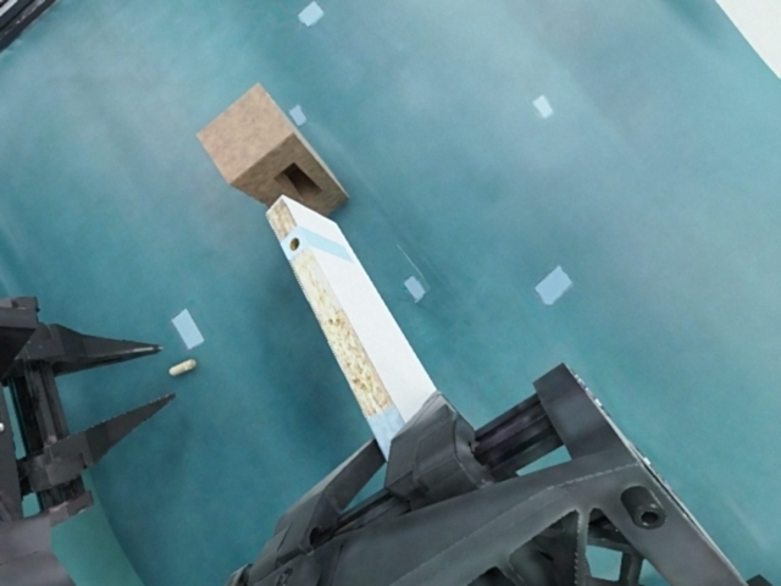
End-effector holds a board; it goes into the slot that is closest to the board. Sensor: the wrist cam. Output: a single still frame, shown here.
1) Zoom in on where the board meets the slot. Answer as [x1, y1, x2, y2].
[140, 90, 550, 500]
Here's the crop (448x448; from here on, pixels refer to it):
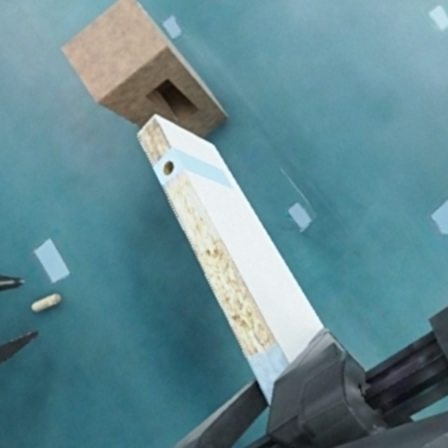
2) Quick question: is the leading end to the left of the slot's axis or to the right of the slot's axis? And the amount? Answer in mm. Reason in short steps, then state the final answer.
Leading end at (178, 140), slot at (175, 103)
Gap along the axis ≈ 28.4 mm
Pushed straight in, it lands at (154, 105)
Its miss has a component of 17.7 px left
Scale that way ≈ 1.54 px/mm
Offset = 17.7 / 1.54 = 11.5 mm
Answer: left, 11.5 mm
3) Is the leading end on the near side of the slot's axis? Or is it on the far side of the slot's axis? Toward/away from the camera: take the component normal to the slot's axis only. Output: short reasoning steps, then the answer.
Leading end at (178, 140), slot at (175, 103)
Gap along the axis ≈ 28.4 mm
Pushed straight in, it lands at (154, 105)
Its miss has a component of 9.4 px to the near side
Scale that way ≈ 0.85 px/mm
Offset = 9.4 / 0.85 = 11.1 mm
Answer: near side
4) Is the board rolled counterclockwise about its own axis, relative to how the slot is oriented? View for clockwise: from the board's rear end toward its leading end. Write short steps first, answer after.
Across its leading end, its midline runs from (170, 149) to (187, 131)
Matched to the slot, that would run from (168, 148) to (189, 132)
So it's rolled about 12° counterclockwise
Answer: yes
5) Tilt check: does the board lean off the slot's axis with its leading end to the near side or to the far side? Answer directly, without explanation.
far side
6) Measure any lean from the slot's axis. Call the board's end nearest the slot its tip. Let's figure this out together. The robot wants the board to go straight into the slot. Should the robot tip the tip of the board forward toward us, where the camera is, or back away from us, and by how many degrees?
Forward toward us, 16 degrees.
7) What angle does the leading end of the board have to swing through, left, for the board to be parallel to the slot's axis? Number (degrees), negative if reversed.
4
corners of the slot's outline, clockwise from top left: (144, 96), (167, 78), (199, 109), (181, 123)
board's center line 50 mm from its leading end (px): (211, 200)
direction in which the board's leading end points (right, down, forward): [-0.49, -0.78, 0.40]
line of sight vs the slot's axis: 60°
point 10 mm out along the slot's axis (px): (183, 115)
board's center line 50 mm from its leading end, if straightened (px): (222, 205)
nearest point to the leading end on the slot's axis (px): (198, 137)
